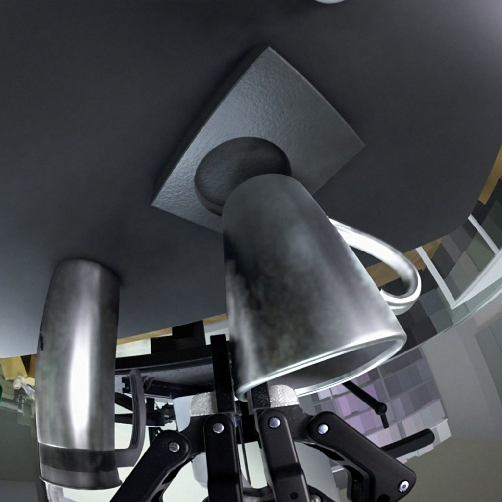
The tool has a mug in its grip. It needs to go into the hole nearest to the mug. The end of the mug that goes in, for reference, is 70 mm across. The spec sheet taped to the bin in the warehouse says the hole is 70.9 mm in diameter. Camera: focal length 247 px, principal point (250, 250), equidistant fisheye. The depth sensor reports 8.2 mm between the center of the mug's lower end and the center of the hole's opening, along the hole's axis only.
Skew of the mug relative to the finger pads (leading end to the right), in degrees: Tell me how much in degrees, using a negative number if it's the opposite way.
-3
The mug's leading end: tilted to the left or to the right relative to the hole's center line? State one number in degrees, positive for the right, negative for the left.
0
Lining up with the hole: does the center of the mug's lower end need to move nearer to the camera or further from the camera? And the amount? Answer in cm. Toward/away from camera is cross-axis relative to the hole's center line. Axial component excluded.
2.75 cm nearer
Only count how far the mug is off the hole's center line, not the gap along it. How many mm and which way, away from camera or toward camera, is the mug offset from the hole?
27.5 mm away from the camera.
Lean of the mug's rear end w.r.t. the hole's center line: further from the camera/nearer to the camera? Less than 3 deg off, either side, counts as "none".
nearer
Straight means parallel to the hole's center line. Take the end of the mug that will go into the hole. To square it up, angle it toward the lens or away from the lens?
Toward the lens
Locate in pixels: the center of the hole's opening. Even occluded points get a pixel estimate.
(244, 182)
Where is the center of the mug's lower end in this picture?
(266, 211)
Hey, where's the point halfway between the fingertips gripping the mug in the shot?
(234, 341)
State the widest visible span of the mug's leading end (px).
88
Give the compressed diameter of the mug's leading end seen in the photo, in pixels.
68
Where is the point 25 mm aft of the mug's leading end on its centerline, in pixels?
(274, 233)
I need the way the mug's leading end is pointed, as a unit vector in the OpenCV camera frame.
[-0.18, -0.72, 0.67]
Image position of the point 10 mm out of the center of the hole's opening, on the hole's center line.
(246, 190)
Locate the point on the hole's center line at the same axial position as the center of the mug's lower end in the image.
(246, 188)
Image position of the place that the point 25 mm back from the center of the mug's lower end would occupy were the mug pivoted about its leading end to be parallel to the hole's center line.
(275, 235)
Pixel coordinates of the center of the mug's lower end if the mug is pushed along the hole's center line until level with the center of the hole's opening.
(263, 204)
